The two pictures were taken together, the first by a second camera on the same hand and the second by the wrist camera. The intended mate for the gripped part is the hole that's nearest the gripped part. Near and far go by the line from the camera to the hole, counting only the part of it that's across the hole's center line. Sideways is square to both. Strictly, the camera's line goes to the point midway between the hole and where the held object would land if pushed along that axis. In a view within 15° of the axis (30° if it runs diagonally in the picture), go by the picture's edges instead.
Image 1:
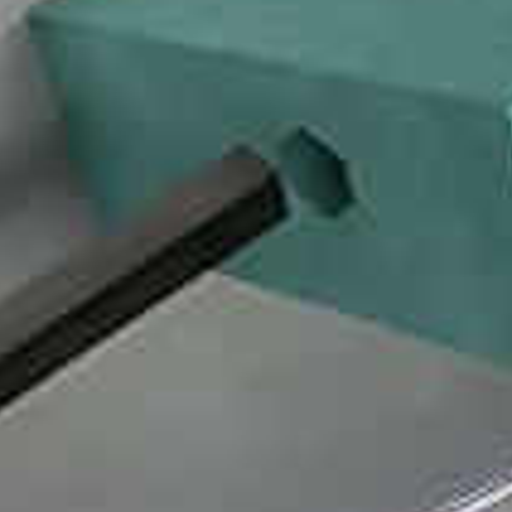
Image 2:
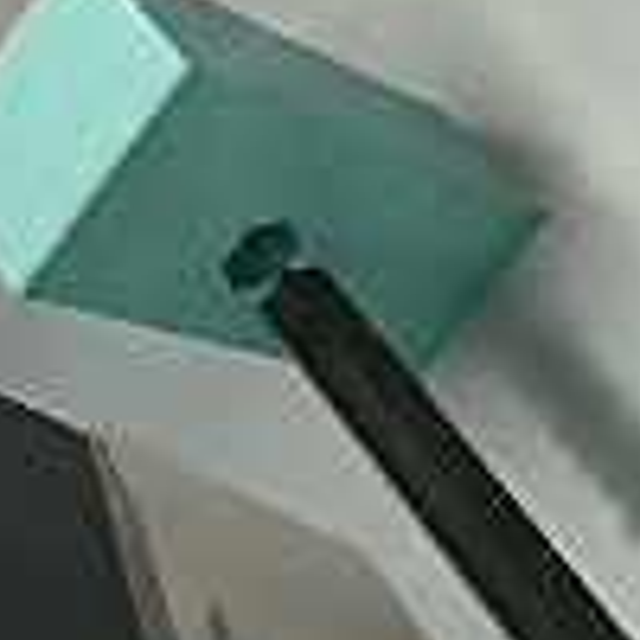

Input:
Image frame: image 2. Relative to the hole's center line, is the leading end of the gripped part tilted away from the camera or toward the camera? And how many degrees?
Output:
Away, 0.6°
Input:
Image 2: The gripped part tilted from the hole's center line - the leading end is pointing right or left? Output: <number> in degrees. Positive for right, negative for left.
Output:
+0.1
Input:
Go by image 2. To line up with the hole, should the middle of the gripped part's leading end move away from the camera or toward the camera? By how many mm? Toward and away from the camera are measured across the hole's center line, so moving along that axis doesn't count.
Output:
Toward, 3 mm
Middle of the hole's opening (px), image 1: (316, 174)
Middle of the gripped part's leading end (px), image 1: (255, 185)
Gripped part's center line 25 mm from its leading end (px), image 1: (44, 326)
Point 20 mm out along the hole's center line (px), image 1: (148, 285)
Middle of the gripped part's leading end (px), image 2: (294, 297)
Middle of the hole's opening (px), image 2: (261, 255)
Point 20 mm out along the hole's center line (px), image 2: (367, 386)
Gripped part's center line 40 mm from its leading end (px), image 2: (528, 590)
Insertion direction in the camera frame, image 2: [-0.55, -0.51, 0.66]
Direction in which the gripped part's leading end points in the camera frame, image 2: [-0.55, -0.50, 0.67]
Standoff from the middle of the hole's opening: 5 mm
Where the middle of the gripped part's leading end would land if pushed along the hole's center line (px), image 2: (270, 268)
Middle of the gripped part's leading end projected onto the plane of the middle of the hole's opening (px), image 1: (294, 159)
